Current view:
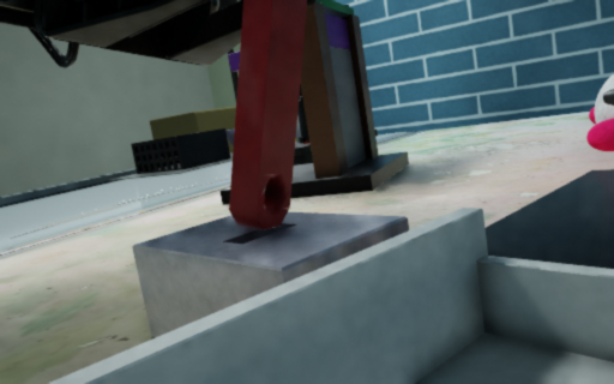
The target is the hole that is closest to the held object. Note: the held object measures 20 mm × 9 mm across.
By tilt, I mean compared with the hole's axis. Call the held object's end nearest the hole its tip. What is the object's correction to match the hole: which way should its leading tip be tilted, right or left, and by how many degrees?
Right, 14.2 degrees
